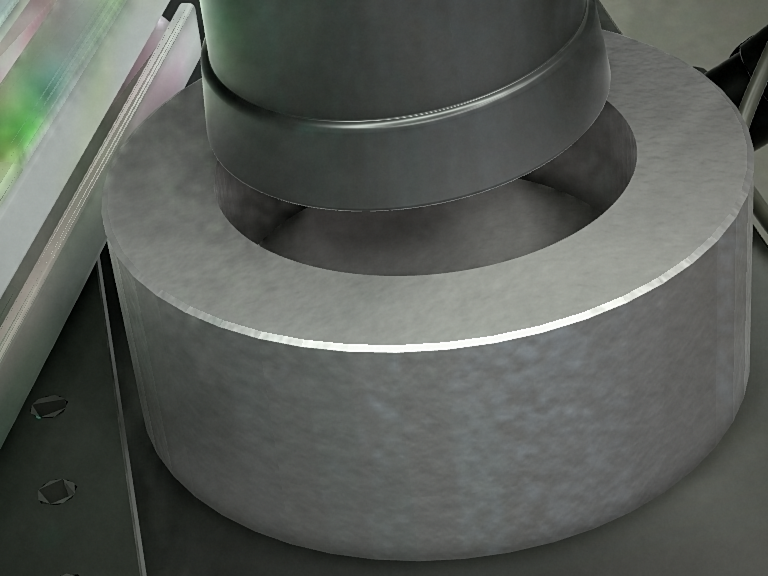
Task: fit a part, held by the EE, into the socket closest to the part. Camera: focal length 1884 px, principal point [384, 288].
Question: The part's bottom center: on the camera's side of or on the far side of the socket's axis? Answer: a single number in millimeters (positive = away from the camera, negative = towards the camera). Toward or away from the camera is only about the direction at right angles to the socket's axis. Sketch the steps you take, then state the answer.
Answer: Bottom at [407, 96], socket at [423, 156]
Gap along the axis ≈ 9.2 mm
Pushed straight in, it lands at [411, 139]
Its miss has a component of 18.1 px away from the camera
Scale that way ≈ 2.69 px/mm
Offset = 18.1 / 2.69 = 6.7 mm
=> +6.7
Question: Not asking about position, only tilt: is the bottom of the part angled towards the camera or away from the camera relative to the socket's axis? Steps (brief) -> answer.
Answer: If it were straight, the part would be seen about 62° from end-on
It's seen about 60° from end-on
Its top leans 62 - 60 = 2° towards the camera, so its bottom points away from the camera
=> away
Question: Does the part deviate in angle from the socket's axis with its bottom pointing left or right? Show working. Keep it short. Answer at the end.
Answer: Bottom at [407, 96]
10 mm back along its center line: [399, 49]
If it were straight, that would be at [402, 48]
The difference has a component of 3.2 px left
At about 5.5 px/mm, that's 3.2 / 5.5 = 0.6 mm
Its top leans asin(0.6 / 10) = 3° that way, so its bottom points right
=> right
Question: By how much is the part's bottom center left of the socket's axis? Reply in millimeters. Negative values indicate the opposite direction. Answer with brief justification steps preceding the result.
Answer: Bottom at [407, 96], socket at [423, 156]
Gap along the axis ≈ 9.2 mm
Pushed straight in, it lands at [411, 139]
Its miss has a component of 10.6 px left
Scale that way ≈ 5.37 px/mm
Offset = 10.6 / 5.37 = 2.0 mm
=> +2.0
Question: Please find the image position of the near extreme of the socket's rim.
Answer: [435, 274]
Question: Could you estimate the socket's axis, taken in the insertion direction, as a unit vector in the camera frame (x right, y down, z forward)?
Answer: [0.09, 0.82, 0.56]
